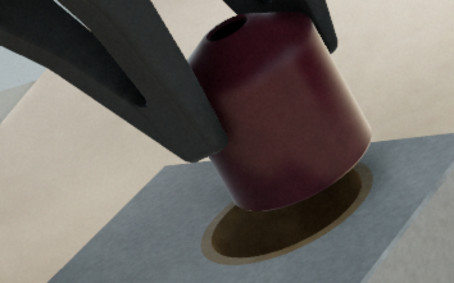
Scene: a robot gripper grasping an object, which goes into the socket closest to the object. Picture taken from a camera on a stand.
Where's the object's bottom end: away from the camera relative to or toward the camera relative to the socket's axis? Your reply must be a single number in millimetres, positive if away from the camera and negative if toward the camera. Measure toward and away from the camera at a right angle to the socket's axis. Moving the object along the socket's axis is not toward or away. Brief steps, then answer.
Leading end at (302, 164), socket at (286, 210)
Gap along the axis ≈ 6.1 mm
Pushed straight in, it lands at (314, 190)
Its miss has a component of 6.2 px away from the camera
Scale that way ≈ 2.05 px/mm
Offset = 6.2 / 2.05 = 3.0 mm
Answer: 3.0

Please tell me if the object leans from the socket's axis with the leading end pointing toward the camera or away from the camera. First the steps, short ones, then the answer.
Leading end at (302, 164)
30 mm back along its center line: (230, 36)
If it were straight, that would be at (239, 30)
The difference has a component of 1.4 px toward the camera
At about 1.59 px/mm, that's 1.4 / 1.59 = 0.9 mm
Its top leans asin(0.9 / 30) = 2° that way, so its leading end points away from the camera
Answer: away

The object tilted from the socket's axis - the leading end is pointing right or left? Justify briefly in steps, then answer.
Leading end at (302, 164)
30 mm back along its center line: (230, 36)
If it were straight, that would be at (239, 30)
The difference has a component of 10.3 px left
At about 5.35 px/mm, that's 10.3 / 5.35 = 1.9 mm
Its top leans asin(1.9 / 30) = 4° that way, so its leading end points right
Answer: right

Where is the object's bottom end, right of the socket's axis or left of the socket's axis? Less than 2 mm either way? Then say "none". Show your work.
Leading end at (302, 164), socket at (286, 210)
Gap along the axis ≈ 6.1 mm
Pushed straight in, it lands at (314, 190)
Its miss has a component of 33.9 px right
Scale that way ≈ 5.11 px/mm
Offset = 33.9 / 5.11 = 6.6 mm
Answer: right
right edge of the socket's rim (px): (360, 175)
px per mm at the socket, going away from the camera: 2.1
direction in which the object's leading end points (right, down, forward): [0.41, 0.79, 0.45]
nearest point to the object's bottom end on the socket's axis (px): (273, 184)
